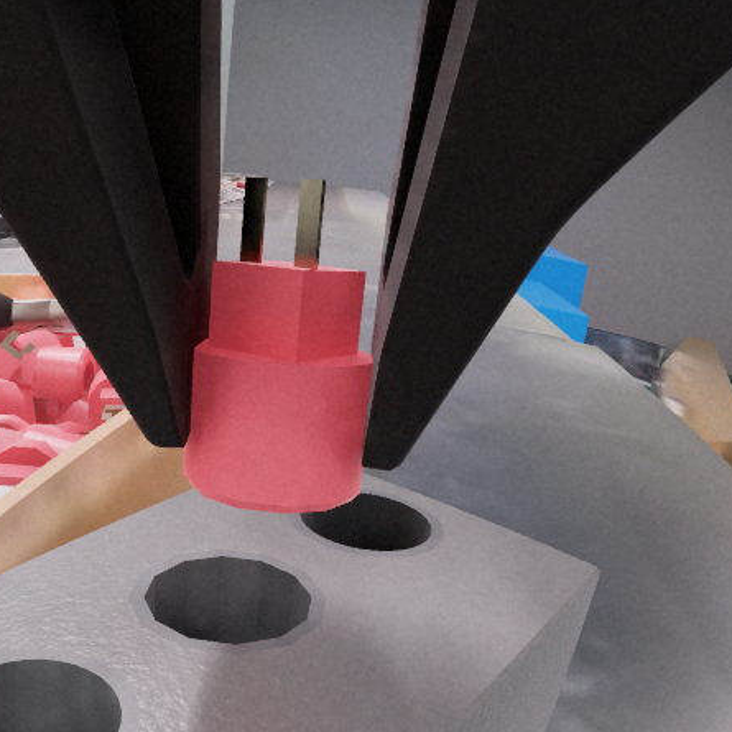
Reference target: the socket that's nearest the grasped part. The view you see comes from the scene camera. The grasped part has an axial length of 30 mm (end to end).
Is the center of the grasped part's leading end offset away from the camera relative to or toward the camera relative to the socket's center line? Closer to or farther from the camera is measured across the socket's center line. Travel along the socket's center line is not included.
Toward

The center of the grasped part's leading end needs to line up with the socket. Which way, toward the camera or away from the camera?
Away

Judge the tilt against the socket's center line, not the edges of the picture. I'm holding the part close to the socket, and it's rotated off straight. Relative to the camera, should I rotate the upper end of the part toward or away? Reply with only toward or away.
toward

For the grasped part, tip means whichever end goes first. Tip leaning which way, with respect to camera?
Toward the camera.

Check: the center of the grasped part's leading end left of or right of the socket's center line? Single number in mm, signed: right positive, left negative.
4

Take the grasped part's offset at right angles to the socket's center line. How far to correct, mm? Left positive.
4 mm
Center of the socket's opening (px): [228, 596]
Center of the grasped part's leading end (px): [272, 484]
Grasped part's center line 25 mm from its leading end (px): [293, 227]
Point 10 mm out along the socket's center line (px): [233, 513]
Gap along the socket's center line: 14 mm
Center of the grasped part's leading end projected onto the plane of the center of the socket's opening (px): [262, 605]
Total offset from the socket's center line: 4 mm
